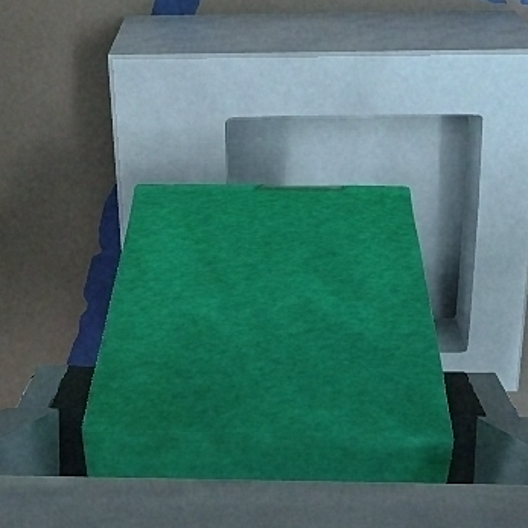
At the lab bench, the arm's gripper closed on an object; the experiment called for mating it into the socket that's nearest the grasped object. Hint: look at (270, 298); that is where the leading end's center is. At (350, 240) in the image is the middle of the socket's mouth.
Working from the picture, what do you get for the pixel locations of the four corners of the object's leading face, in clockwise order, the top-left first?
(132, 183), (413, 184), (388, 396), (148, 394)

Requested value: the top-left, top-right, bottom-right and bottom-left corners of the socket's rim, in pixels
(222, 116), (485, 113), (467, 353), (229, 355)

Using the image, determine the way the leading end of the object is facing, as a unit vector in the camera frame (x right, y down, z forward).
[0.01, -0.52, 0.85]

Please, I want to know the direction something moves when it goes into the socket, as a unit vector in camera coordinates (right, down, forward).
[0.01, -0.34, 0.94]

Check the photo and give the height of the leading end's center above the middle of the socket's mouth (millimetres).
26.6

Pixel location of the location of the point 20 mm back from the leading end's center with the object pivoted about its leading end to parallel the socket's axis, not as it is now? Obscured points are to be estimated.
(272, 366)

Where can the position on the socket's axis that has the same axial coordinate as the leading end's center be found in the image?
(365, 313)

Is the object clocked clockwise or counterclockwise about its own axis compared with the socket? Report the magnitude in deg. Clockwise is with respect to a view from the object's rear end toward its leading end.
1 degree clockwise

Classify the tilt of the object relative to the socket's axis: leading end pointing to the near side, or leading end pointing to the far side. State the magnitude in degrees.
11 degrees to the near side

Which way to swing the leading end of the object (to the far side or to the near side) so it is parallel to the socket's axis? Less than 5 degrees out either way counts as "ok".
Far side

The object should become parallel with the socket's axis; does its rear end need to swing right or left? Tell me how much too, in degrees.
1 degree right

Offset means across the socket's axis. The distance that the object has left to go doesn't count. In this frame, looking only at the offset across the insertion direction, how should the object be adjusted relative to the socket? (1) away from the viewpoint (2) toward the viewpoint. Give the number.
1

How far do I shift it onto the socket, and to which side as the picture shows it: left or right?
16.7 mm to the right

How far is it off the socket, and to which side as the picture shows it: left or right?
16.7 mm to the left

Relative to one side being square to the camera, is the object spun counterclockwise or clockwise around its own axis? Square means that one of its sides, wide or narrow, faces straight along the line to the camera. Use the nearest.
Clockwise

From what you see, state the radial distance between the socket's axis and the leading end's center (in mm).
17.5
